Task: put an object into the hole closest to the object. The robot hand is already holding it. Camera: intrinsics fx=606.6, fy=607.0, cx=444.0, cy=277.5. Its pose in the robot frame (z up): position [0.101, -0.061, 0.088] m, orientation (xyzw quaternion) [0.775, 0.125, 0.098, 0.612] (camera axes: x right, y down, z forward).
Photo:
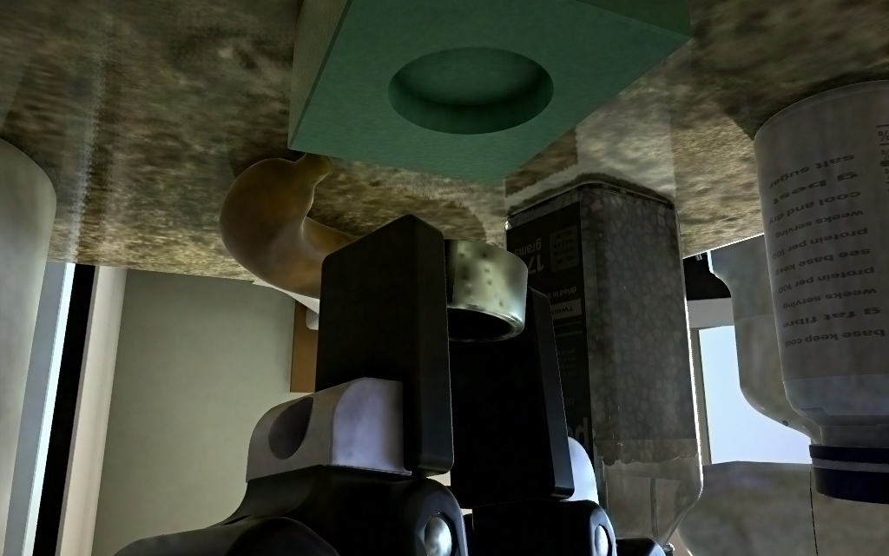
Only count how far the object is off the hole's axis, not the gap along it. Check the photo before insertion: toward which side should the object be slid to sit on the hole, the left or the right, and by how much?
The right, 2.0 mm

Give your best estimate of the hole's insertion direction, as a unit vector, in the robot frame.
[0.00, 0.00, -1.00]

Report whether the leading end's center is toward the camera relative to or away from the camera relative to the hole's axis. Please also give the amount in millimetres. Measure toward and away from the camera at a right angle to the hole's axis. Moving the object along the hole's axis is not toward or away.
4.5 mm away

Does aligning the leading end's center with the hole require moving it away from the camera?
no

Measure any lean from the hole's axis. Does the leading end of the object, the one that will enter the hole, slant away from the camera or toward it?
away

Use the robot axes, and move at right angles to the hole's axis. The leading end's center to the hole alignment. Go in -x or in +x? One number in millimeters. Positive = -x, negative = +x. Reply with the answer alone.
-0.4

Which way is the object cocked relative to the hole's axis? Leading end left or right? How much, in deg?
6° right

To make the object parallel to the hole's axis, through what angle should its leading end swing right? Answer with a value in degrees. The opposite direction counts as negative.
-6

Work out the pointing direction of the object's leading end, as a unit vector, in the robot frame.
[0.13, -0.07, -0.99]

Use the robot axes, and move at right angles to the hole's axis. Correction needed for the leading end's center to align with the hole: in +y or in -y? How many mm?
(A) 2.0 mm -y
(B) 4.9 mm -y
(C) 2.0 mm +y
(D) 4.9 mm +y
D
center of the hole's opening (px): [470, 96]
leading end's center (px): [460, 265]
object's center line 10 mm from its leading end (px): [454, 319]
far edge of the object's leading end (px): [460, 287]
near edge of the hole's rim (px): [470, 46]
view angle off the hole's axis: 60°
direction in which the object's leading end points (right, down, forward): [0.10, -0.94, 0.33]
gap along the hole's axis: 30.5 mm
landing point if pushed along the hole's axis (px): [459, 109]
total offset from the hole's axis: 4.9 mm
